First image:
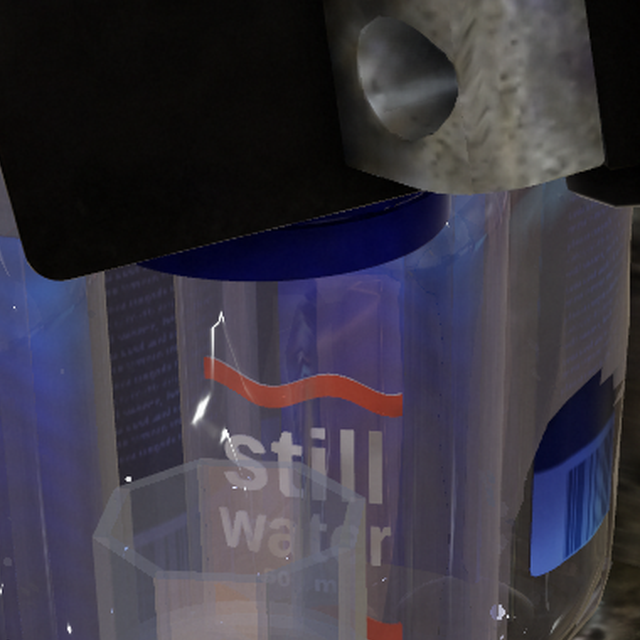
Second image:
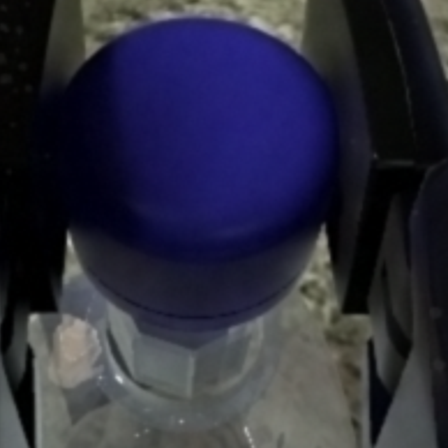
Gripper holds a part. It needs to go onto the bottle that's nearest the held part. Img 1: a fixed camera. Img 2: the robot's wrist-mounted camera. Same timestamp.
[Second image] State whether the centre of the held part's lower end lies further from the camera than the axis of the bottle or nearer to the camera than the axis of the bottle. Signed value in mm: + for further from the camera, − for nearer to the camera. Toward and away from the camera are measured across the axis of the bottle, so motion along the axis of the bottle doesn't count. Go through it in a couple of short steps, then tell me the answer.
The second image: lower end at (192, 214), bottle at (187, 281)
The first image: lower end at (265, 213), bottle at (230, 517)
Let g be the gap along the axis, d the offset away from the second image's camera, and s the offset to the right in the second image
s ≈ 0.0 mm
In the second image it looks 7.8 mm out along the axis: 0.42 g + 0.91 d = 7.8
In the first image it looks 23.9 mm out along the axis: 0.89 g - 0.03 d + 0.46 s = 23.9
Solving: g = 26.7 mm, d = -3.8 mm
Answer: -3.8
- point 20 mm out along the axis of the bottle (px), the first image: (221, 297)
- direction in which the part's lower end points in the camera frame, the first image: [0.02, 0.87, 0.50]
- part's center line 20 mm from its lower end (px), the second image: (198, 113)
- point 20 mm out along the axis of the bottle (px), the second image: (192, 214)
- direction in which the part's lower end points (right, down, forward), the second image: [0.01, 0.58, 0.81]
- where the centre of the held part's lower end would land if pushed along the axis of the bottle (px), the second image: (185, 305)
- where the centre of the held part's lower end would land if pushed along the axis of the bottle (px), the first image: (275, 514)
